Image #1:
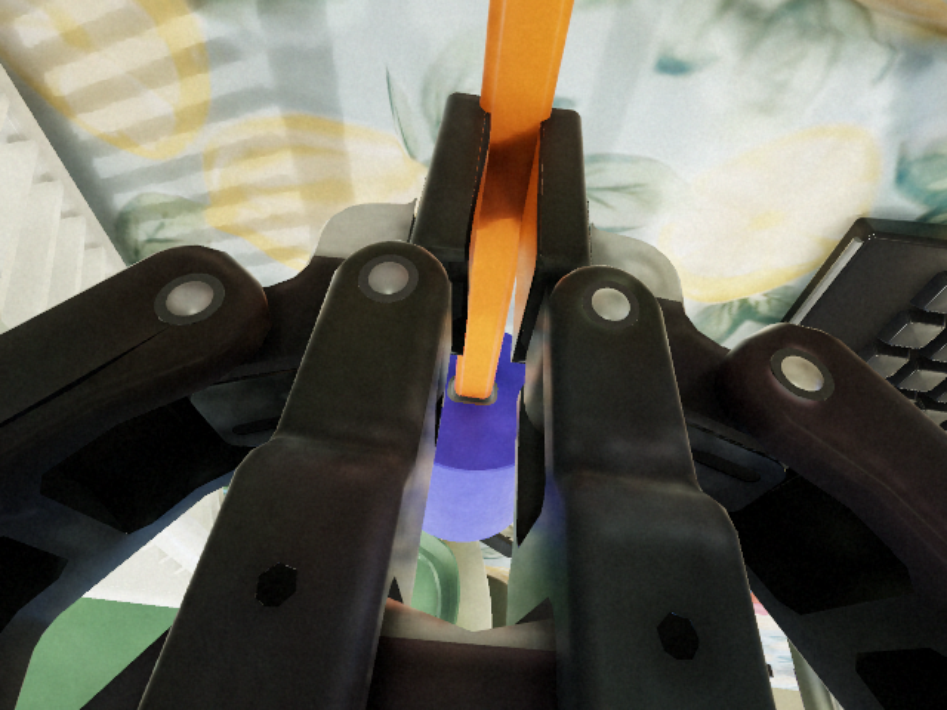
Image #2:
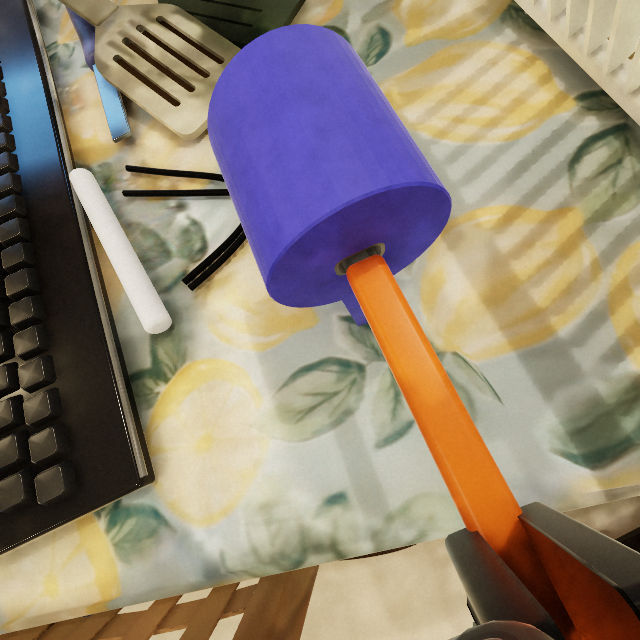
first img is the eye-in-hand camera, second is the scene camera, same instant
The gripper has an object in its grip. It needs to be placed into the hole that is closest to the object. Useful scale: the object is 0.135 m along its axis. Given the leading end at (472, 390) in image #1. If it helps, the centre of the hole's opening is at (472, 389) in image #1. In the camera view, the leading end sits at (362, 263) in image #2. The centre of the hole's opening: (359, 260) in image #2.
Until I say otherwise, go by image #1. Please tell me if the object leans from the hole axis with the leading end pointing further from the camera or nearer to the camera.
Further
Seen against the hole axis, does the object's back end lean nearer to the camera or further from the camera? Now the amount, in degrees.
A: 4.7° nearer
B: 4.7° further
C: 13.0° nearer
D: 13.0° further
A
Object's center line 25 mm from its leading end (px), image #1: (480, 340)
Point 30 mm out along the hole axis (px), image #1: (481, 321)
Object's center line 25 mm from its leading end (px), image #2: (403, 343)
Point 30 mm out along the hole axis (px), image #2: (409, 357)
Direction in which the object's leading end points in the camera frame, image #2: [-0.36, -0.86, 0.37]
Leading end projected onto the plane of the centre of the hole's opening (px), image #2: (359, 257)
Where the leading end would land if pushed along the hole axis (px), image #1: (472, 393)
